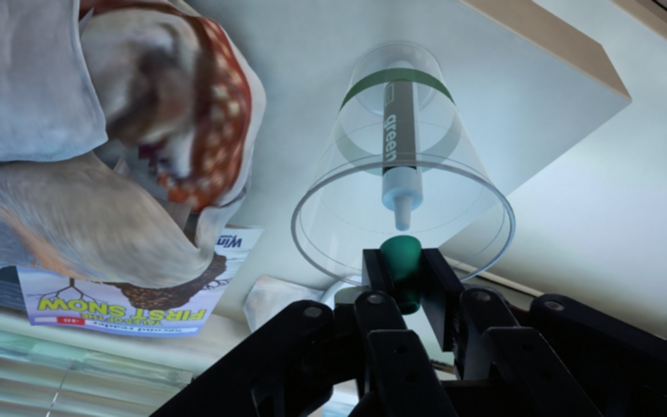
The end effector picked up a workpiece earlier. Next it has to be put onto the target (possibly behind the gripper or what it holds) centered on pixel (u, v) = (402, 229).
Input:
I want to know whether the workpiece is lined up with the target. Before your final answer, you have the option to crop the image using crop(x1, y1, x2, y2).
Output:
crop(340, 220, 470, 350)
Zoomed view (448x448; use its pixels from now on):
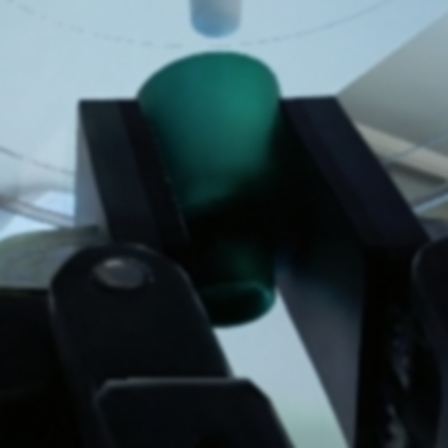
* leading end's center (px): [204, 95]
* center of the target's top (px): [216, 33]
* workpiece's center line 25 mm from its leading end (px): [226, 284]
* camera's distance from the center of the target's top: 18.0 cm
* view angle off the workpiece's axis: 52 degrees
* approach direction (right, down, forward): [0.08, -0.78, 0.62]
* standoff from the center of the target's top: 8 mm
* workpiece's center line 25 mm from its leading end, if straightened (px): [209, 293]
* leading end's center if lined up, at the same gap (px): [218, 91]
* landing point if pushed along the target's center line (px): [202, 37]

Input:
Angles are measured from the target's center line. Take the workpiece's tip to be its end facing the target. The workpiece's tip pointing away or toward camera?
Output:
away

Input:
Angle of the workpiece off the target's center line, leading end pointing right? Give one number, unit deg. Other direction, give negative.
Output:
-4

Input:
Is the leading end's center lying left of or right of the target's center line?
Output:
left

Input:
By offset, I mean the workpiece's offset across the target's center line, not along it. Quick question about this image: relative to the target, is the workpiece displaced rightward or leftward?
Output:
It's displaced leftward.

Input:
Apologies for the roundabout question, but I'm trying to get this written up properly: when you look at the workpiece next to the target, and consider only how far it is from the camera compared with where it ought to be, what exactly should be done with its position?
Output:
Move it closer to the camera

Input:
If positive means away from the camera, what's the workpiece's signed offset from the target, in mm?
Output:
+1 mm
